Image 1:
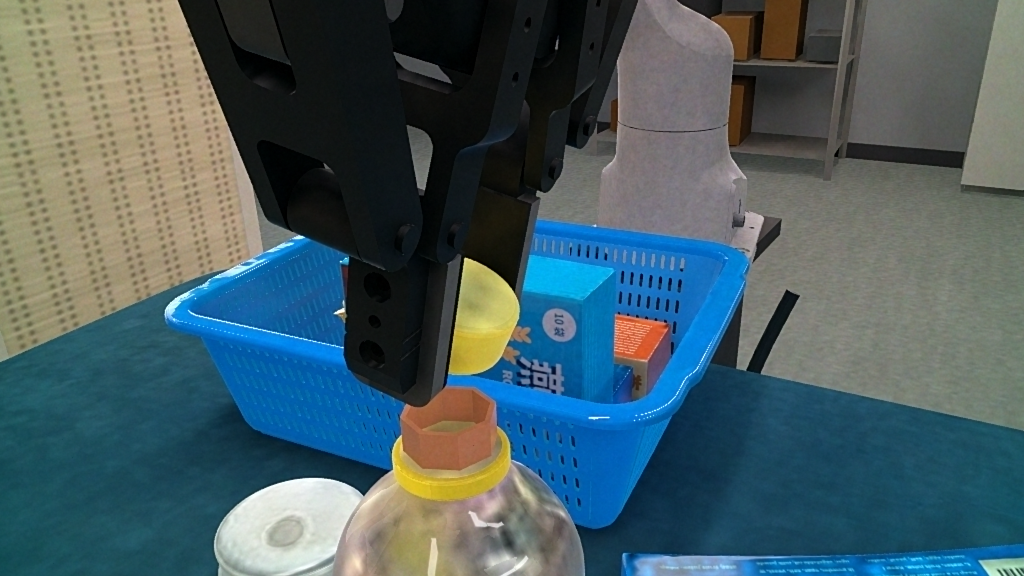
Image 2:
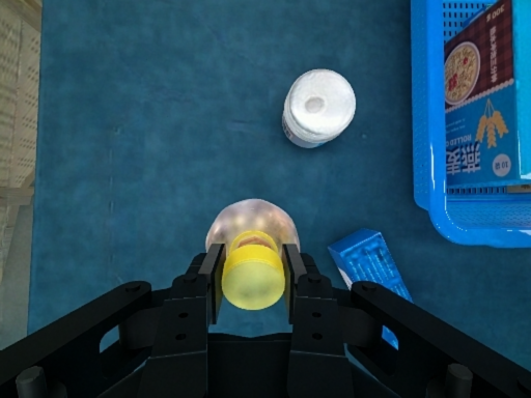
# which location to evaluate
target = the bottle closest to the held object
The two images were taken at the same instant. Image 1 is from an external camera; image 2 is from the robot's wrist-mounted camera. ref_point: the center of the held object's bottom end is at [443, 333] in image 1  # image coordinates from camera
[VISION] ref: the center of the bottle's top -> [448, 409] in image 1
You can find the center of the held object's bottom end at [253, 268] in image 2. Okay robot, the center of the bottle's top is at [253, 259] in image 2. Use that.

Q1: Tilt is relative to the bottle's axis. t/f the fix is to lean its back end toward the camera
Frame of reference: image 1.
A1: false
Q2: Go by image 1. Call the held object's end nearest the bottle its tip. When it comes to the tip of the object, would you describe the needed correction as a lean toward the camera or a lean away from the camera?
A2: Toward
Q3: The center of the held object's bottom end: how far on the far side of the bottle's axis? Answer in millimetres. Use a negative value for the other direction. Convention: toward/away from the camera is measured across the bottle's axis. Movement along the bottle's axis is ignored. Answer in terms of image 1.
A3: -1
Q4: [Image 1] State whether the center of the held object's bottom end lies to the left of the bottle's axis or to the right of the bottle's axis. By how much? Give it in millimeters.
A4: 0 mm
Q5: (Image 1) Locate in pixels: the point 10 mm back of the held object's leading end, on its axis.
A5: [456, 301]
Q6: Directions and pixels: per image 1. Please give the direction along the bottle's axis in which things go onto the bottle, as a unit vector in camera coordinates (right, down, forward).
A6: [0.03, 0.92, 0.40]
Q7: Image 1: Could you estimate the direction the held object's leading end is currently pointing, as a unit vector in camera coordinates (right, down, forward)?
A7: [-0.34, 0.77, 0.54]
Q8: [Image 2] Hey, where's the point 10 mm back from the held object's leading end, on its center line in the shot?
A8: [253, 281]
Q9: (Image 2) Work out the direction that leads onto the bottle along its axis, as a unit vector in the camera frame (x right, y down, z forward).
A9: [-0.05, 0.01, 1.00]
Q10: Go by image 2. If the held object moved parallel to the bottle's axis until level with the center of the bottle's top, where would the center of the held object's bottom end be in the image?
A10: [253, 260]
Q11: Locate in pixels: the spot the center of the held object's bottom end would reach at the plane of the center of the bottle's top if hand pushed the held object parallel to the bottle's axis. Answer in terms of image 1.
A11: [448, 410]
